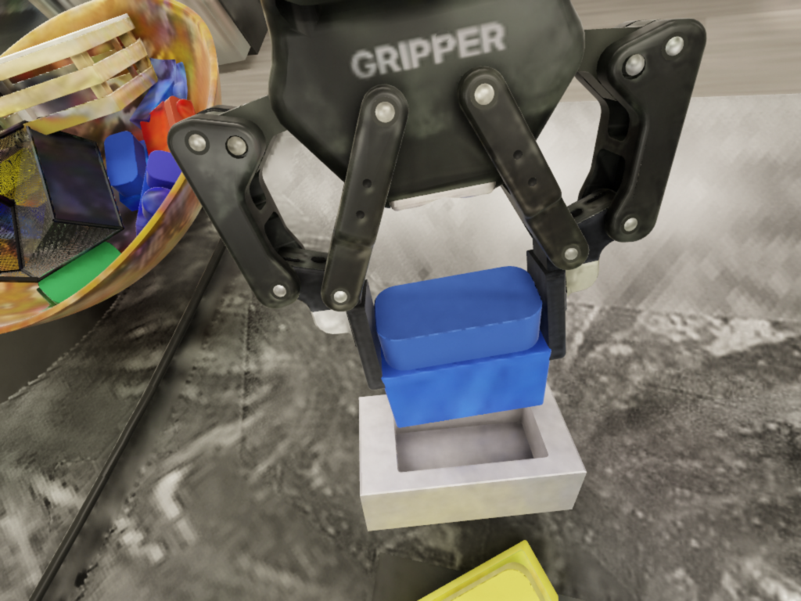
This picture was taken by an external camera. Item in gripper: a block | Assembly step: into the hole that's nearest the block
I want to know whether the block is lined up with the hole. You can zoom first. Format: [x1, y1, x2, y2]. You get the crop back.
[340, 210, 650, 520]
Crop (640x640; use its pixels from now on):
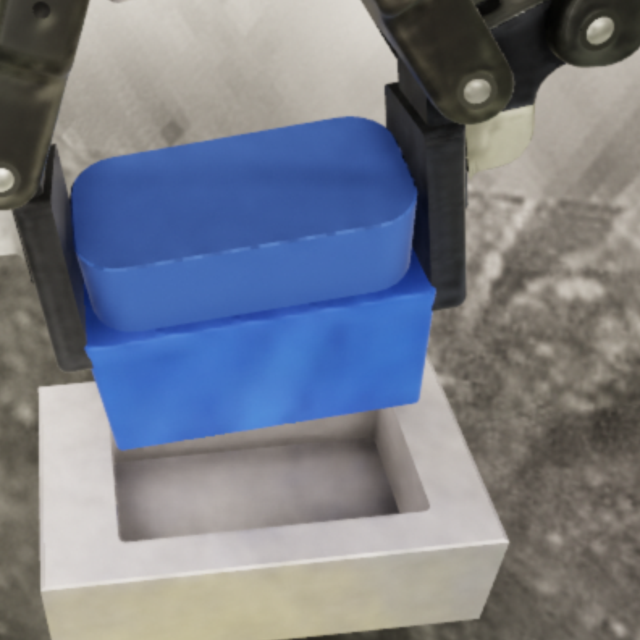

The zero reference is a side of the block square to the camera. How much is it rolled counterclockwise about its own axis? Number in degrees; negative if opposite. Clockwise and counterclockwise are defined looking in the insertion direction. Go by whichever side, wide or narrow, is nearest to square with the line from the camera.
6

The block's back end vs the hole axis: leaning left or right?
Left

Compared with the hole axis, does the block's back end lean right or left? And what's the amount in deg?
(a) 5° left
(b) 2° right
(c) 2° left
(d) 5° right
a

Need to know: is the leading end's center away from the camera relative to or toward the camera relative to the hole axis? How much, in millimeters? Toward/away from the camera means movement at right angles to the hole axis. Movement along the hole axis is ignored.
Away, 10.7 mm

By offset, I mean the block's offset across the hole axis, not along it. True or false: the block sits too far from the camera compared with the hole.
True

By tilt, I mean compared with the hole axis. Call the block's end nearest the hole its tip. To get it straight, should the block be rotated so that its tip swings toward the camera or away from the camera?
Toward the camera

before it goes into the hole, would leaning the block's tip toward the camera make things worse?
no

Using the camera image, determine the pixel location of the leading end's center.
x=253, y=363

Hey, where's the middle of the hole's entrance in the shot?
x=260, y=457

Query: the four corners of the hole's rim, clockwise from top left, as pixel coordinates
x=107, y=409, x=383, y=382, x=432, y=510, x=118, y=543

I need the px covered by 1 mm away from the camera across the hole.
3.9

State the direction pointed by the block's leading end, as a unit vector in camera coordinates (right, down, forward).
[0.15, 0.68, 0.72]

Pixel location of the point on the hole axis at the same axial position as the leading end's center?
x=263, y=404

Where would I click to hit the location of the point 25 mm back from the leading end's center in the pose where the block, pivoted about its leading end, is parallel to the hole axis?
x=258, y=281

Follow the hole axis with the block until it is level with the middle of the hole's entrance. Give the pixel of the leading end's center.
x=251, y=416
